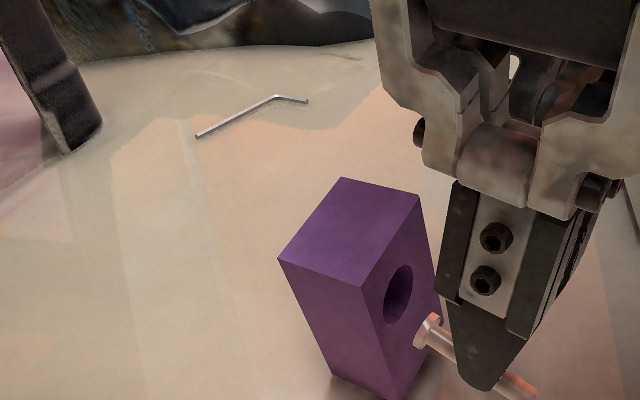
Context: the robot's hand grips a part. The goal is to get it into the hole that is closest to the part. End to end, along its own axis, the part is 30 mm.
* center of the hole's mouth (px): [398, 294]
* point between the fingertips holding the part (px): [480, 378]
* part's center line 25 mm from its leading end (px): [513, 388]
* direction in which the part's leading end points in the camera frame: [-0.77, -0.46, 0.44]
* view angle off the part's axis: 79°
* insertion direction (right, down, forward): [-0.81, -0.22, 0.55]

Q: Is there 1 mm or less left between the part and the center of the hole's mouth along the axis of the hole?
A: no
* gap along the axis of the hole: 6.0 mm
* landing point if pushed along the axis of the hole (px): [402, 320]
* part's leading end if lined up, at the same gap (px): [420, 302]

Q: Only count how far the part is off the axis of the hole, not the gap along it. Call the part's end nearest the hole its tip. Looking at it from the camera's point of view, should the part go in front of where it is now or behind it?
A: front

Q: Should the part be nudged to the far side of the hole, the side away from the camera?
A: No

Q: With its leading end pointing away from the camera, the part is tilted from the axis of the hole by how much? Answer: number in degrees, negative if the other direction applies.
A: -8

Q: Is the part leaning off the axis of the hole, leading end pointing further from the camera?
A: no

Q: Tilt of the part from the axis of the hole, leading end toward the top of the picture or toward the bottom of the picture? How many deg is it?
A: up, 13°
